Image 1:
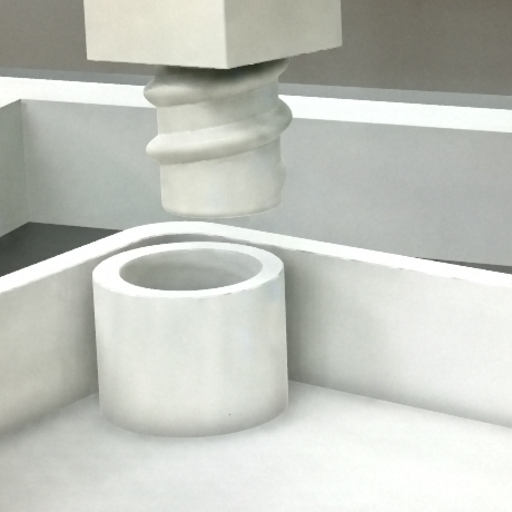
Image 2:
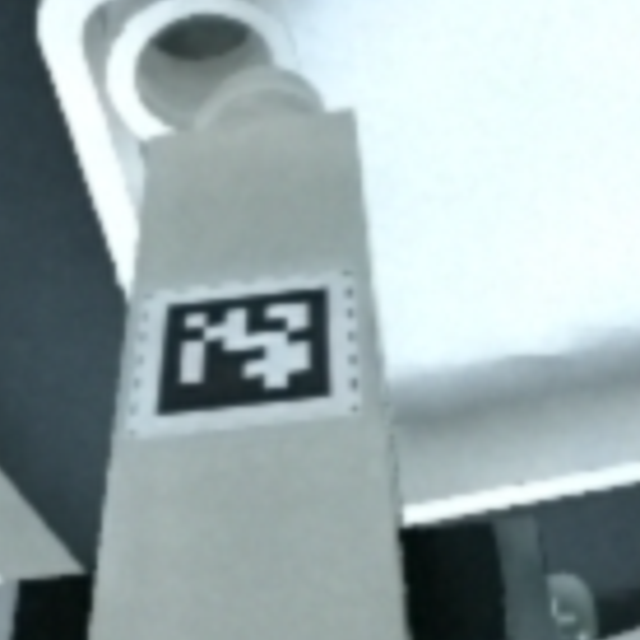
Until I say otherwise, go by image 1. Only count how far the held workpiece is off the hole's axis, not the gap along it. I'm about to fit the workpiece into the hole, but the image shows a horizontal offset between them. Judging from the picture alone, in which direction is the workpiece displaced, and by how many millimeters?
Right, 6.0 mm.

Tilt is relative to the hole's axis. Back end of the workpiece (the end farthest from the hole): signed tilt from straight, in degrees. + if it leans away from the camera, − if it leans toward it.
5°

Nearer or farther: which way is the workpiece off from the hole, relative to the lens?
Nearer
